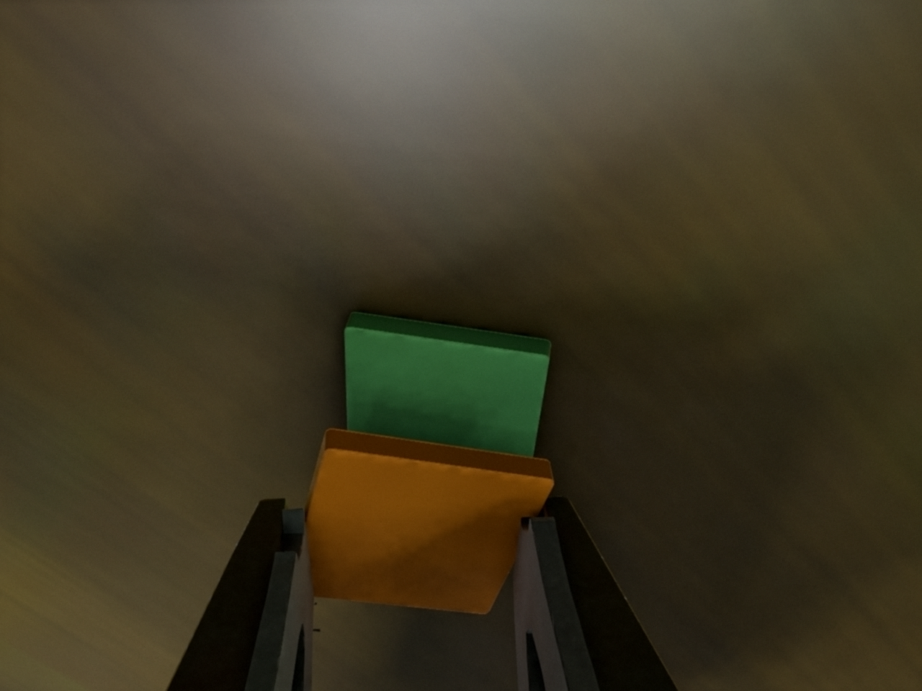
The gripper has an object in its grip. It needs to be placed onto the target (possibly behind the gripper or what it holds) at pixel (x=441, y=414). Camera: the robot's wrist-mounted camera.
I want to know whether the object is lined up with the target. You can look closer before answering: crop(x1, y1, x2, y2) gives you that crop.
crop(240, 260, 670, 690)
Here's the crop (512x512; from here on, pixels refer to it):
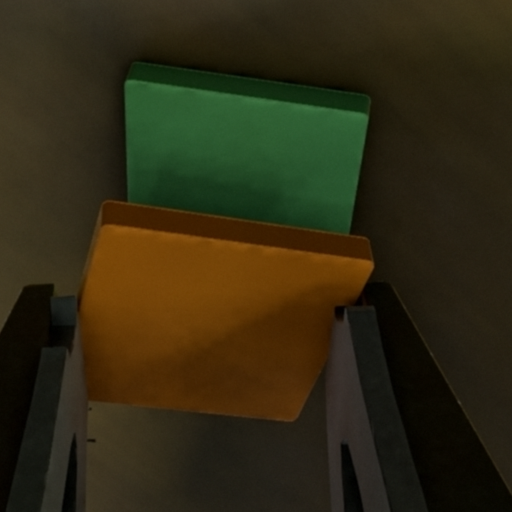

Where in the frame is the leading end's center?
(206, 306)

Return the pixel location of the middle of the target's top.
(239, 184)

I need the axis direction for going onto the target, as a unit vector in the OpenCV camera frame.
[0.15, -0.65, 0.74]

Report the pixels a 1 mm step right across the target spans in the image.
9.4

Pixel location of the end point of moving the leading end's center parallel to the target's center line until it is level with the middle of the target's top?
(236, 182)

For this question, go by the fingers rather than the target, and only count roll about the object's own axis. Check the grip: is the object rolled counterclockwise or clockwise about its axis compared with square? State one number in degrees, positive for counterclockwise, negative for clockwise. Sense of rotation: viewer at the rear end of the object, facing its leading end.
-14

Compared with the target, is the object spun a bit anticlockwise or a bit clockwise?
clockwise

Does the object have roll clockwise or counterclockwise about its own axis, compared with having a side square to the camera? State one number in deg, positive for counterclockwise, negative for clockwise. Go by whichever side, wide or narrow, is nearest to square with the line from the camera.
-16

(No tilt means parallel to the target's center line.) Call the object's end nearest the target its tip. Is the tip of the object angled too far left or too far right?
Too far left

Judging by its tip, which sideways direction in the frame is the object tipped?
Left

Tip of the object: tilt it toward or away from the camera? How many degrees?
Toward, 4°

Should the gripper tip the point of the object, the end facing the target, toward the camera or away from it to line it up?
Toward the camera
